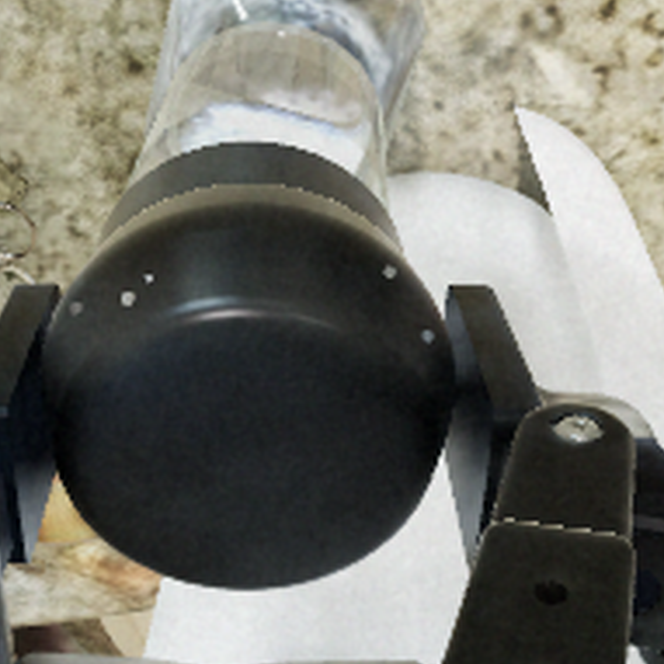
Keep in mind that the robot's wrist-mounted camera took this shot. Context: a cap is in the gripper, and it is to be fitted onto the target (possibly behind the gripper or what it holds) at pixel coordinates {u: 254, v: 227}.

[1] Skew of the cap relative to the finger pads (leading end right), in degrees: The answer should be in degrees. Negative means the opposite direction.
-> 0
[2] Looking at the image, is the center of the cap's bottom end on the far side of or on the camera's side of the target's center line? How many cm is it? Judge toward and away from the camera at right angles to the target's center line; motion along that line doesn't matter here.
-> 0.03 cm to the far side
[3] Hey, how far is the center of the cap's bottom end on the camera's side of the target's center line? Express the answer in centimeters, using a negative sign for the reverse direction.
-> -0.03
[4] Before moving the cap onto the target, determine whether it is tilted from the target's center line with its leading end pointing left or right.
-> left
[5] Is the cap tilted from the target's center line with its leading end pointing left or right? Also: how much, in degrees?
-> 5 deg left
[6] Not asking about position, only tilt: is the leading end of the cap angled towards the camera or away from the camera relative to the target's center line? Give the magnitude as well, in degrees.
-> 5 deg away
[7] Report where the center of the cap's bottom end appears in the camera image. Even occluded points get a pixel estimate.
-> (249, 286)
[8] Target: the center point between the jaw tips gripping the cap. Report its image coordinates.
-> (250, 337)
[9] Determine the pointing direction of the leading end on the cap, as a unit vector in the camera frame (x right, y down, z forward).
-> [0.11, -0.44, 0.89]
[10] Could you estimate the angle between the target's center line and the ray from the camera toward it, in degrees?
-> 31
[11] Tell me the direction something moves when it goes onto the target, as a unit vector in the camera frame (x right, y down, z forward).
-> [0.19, -0.50, 0.84]
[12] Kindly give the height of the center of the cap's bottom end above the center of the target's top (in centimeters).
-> 1.64
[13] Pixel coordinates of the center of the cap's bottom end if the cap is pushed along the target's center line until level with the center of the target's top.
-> (258, 230)
